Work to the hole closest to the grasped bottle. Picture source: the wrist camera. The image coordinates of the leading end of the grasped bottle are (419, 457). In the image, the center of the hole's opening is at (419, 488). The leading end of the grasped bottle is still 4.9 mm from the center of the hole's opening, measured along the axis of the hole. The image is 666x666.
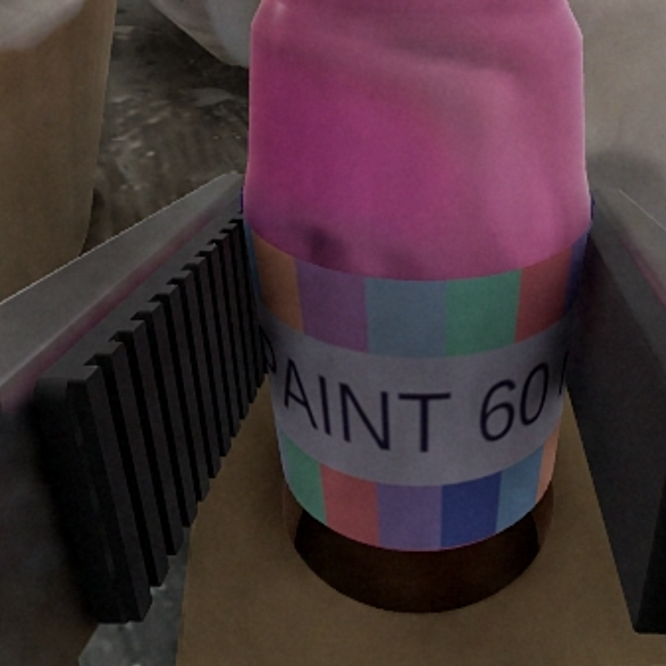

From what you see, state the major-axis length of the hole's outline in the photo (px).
271 px
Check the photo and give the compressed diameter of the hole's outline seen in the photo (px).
227 px
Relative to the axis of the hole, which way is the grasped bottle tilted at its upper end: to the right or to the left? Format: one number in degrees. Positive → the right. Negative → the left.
-1
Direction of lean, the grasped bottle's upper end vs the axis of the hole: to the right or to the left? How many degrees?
Left, 1°
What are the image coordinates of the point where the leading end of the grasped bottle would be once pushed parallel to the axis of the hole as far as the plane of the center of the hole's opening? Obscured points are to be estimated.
(419, 476)
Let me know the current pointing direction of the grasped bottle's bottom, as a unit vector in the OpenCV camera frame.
[-0.04, 0.73, 0.69]
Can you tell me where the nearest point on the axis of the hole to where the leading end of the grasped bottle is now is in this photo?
(420, 470)
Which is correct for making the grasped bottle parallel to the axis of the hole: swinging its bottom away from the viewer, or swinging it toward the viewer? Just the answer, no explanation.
Away
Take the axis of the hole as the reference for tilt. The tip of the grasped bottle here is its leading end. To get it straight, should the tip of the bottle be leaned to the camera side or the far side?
Lean it 12° to the far side.
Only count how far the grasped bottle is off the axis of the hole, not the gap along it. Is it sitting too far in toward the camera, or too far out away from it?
Too far out away from it
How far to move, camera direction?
2.4 mm toward the camera.
